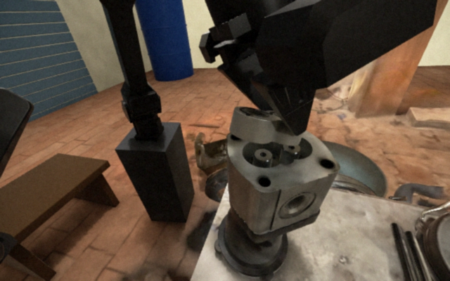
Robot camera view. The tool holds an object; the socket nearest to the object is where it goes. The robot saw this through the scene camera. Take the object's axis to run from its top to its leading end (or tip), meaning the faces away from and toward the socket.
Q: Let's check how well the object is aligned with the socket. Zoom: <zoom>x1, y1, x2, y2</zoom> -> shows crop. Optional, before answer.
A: <zoom>160, 20, 340, 200</zoom>
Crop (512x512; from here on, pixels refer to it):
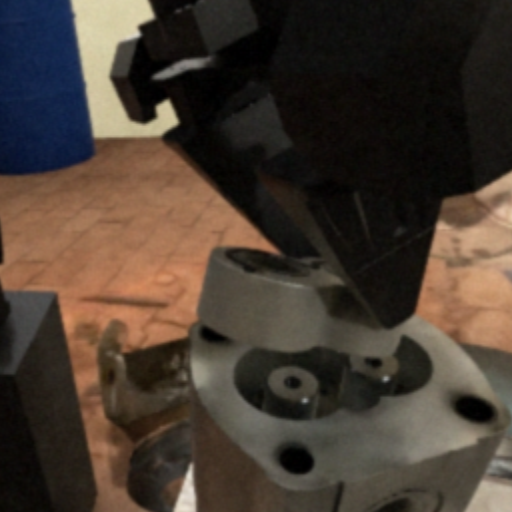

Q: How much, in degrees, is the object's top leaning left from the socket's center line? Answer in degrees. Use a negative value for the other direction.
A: -8

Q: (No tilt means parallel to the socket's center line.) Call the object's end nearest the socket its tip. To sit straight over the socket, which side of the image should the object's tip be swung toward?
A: Right

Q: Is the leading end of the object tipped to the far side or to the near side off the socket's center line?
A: Near side

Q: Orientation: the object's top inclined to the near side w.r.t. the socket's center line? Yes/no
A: No

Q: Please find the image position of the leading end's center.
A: (297, 329)

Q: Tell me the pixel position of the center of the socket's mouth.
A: (332, 367)

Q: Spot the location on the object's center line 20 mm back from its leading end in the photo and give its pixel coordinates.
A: (314, 275)

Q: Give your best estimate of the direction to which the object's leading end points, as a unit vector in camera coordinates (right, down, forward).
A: [-0.21, 0.90, 0.37]

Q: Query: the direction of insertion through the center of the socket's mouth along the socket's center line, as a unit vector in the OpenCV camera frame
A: [0.02, 0.78, 0.62]

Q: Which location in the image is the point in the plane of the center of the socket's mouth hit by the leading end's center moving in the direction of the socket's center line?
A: (292, 364)

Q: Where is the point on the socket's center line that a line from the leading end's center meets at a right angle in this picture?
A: (340, 332)

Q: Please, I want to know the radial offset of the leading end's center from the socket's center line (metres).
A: 0.0145 m
